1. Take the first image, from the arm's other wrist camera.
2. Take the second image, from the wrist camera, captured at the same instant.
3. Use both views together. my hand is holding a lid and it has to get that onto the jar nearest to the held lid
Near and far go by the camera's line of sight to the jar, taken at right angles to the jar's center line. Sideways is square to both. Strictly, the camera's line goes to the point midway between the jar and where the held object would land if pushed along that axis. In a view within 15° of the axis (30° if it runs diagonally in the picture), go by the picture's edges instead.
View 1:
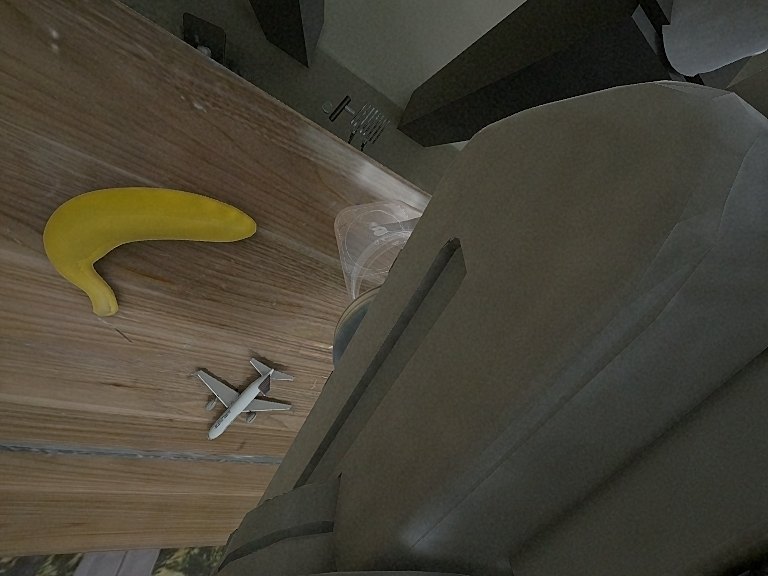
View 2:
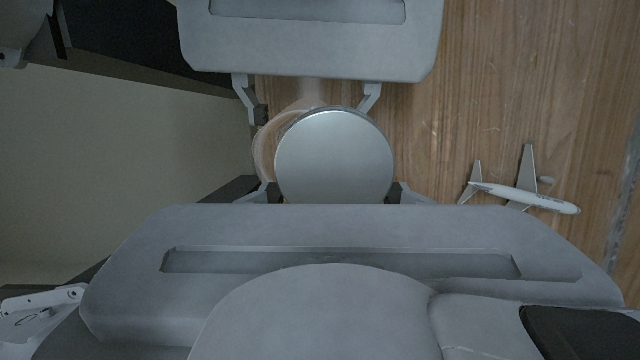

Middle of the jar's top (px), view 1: [412, 294]
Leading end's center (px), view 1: [399, 341]
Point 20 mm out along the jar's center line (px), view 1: [423, 309]
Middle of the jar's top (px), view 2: [300, 159]
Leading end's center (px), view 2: [333, 164]
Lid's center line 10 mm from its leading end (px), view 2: [333, 169]
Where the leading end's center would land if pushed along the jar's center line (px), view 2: [333, 160]
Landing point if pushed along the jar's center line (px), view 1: [392, 325]
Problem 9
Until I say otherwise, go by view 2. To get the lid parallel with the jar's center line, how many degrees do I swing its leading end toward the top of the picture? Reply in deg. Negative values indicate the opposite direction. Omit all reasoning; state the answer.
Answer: -9
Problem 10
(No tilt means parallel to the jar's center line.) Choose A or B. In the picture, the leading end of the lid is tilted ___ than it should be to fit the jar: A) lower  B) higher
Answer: B
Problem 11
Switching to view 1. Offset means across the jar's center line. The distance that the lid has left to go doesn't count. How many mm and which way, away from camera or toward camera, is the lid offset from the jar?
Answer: 15.1 mm away from the camera.
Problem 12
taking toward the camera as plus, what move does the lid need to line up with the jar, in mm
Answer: +15.1 mm
